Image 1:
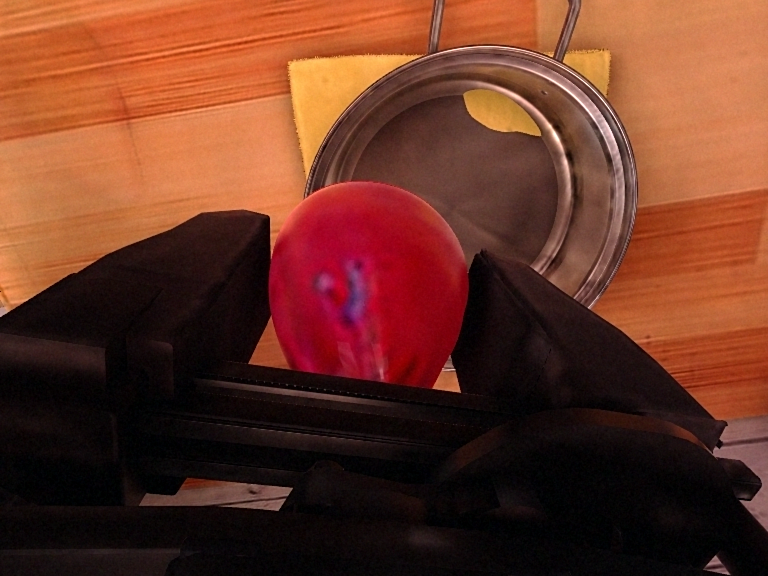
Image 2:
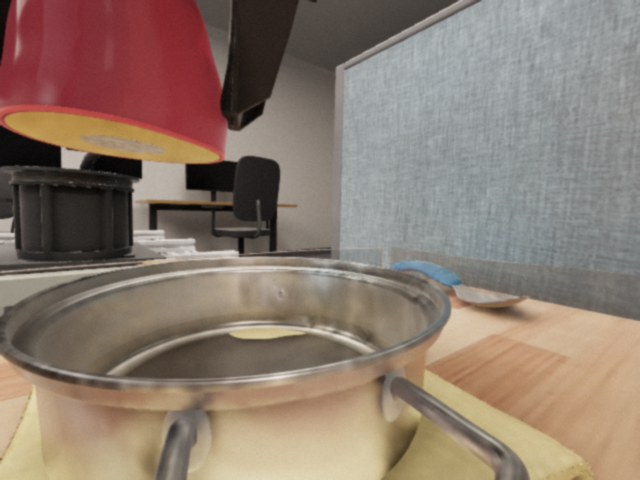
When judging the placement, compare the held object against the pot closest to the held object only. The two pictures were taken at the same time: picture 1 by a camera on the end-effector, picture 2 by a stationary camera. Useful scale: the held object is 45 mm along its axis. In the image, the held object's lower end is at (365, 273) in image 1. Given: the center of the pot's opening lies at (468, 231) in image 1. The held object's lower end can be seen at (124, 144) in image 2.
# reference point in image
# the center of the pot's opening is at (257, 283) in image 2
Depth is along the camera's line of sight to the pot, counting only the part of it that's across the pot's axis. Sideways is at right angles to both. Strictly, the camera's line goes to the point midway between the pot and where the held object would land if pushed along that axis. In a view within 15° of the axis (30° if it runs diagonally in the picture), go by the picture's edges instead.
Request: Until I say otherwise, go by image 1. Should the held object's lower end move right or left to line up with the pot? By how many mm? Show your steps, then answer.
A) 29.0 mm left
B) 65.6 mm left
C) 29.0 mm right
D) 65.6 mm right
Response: Leading end at (365, 273), pot at (468, 231)
Gap along the axis ≈ 33.8 mm
Pushed straight in, it lands at (369, 233)
Its miss has a component of 96.2 px left
Scale that way ≈ 3.32 px/mm
Offset = 96.2 / 3.32 = 29.0 mm
Final answer: C
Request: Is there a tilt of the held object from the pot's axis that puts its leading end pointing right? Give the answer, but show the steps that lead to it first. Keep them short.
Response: Leading end at (365, 273)
30 mm back along its center line: (368, 336)
If it were straight, that would be at (358, 337)
The difference has a component of 9.6 px right
At about 5.86 px/mm, that's 9.6 / 5.86 = 1.6 mm
Its back end leans asin(1.6 / 30) = 3° that way, so its leading end points left
Final answer: no
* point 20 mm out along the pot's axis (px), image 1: (482, 251)
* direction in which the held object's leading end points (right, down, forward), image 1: [-0.06, -0.38, 0.92]
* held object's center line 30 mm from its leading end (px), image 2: (128, 1)
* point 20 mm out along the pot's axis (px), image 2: (257, 210)
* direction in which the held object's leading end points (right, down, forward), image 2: [-0.07, 1.00, 0.06]
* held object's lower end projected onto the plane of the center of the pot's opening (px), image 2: (129, 296)
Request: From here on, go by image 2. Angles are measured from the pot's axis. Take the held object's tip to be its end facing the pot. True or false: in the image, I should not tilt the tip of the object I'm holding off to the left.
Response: True
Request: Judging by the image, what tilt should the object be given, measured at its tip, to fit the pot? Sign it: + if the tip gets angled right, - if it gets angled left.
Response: 3°
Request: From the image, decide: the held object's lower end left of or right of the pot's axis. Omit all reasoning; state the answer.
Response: left
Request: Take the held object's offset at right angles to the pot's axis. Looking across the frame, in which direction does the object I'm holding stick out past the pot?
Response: To the left.
